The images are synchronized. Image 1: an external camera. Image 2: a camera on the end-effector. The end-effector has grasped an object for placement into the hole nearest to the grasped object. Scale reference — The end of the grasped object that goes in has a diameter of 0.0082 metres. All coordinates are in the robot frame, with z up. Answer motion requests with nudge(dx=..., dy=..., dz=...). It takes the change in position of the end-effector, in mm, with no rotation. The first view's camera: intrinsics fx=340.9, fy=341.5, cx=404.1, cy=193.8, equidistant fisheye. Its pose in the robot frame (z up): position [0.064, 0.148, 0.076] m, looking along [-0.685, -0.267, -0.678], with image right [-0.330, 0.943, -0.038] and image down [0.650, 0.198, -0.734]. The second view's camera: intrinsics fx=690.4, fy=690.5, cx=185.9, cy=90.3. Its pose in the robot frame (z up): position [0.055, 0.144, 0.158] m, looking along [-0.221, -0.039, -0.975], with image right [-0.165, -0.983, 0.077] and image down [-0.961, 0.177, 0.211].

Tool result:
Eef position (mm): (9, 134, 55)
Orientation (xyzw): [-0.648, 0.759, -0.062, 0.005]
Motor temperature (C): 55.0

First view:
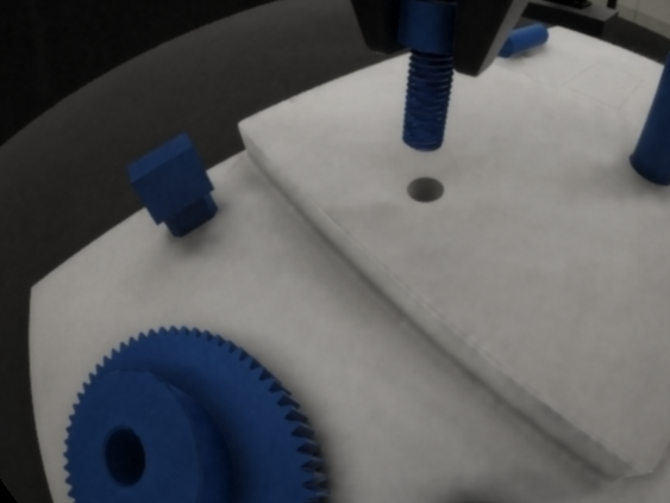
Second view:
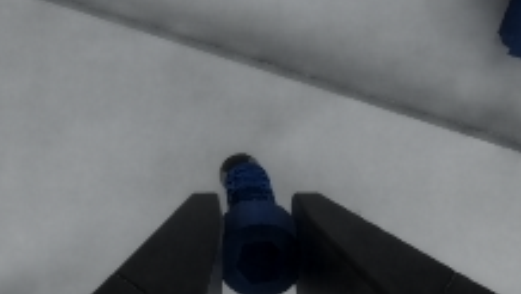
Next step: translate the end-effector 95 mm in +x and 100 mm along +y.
nudge(dx=95, dy=100, dz=0)
